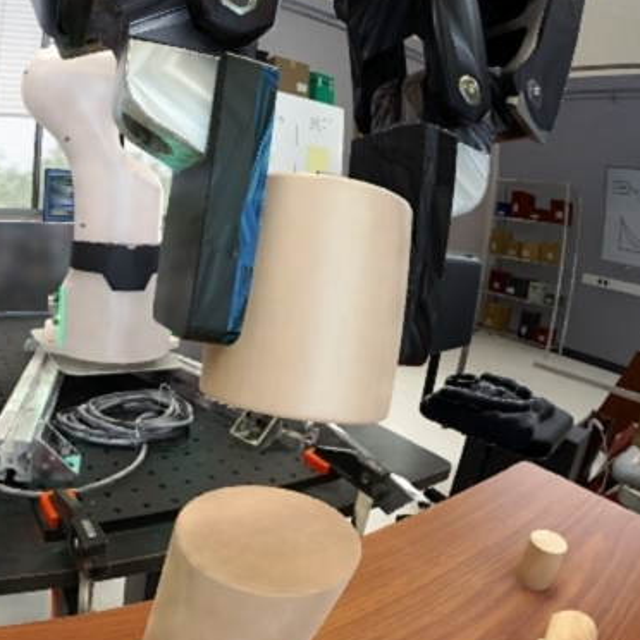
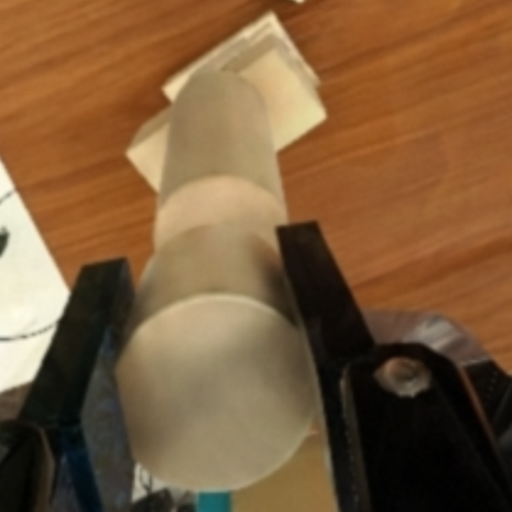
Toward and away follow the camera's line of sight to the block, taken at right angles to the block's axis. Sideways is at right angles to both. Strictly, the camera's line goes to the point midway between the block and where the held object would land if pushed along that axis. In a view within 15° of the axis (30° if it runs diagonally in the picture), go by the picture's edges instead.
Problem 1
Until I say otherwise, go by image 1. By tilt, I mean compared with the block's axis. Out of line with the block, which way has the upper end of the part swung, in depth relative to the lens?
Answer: Away from the lens
